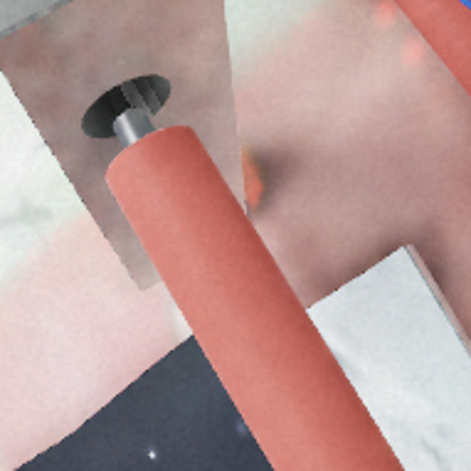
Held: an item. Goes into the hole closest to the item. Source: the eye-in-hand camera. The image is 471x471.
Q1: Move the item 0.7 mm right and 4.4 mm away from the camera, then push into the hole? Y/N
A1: No. Swing the item's back end 5.0 deg toward the camera, pivoting on its leading end. Then make that move, and push it straight in.
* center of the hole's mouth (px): [126, 107]
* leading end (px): [126, 115]
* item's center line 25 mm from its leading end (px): [213, 262]
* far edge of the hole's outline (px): [137, 127]
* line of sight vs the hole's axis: 62.3 deg
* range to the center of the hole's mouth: 12.5 cm
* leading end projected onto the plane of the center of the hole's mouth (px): [116, 97]
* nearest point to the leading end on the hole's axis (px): [136, 125]
